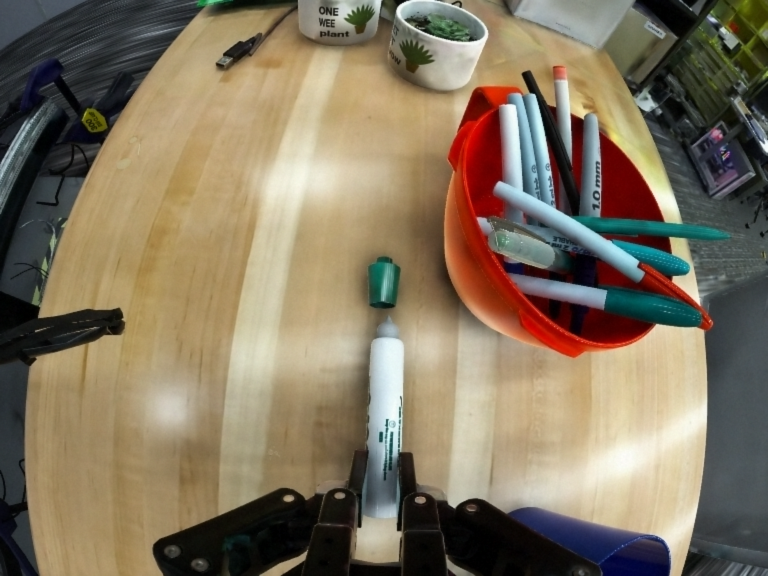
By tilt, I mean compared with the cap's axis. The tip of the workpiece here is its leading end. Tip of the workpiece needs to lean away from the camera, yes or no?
No
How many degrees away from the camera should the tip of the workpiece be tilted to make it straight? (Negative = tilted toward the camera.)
-9°
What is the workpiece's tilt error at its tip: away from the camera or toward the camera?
The tip is off by 9° away from the camera.
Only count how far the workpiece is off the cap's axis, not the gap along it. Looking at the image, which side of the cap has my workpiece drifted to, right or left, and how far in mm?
Right, 3.5 mm
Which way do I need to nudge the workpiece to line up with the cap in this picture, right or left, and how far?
Left, 3.5 mm
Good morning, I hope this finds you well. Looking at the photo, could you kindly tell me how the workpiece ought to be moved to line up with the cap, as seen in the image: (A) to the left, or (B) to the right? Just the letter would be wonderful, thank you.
A
